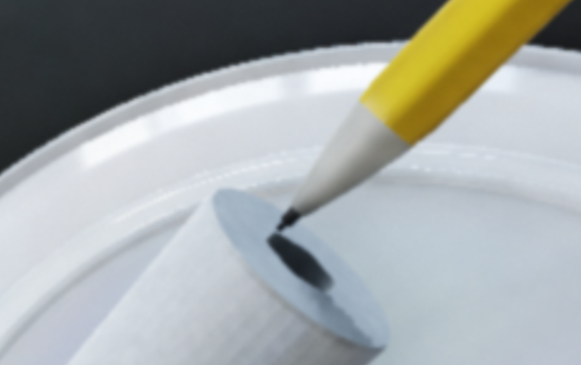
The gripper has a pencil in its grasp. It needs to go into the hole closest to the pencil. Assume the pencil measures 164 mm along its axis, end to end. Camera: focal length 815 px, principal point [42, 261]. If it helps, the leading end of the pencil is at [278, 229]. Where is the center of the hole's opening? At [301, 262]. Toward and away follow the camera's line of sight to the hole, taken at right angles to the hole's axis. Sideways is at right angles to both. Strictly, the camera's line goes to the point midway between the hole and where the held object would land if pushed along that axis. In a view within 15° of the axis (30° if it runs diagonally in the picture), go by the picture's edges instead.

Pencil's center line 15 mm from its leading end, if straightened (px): [392, 105]
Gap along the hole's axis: 0.9 mm
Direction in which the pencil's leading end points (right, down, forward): [-0.59, 0.69, 0.41]
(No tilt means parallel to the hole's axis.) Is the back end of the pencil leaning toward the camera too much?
No
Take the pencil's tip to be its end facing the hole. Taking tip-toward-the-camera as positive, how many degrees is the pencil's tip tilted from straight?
5 degrees
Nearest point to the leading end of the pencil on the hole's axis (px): [307, 256]
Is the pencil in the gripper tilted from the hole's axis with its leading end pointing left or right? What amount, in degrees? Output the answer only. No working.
2° left
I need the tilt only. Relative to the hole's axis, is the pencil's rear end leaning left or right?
Right
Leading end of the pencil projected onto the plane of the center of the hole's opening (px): [272, 236]
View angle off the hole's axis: 73°
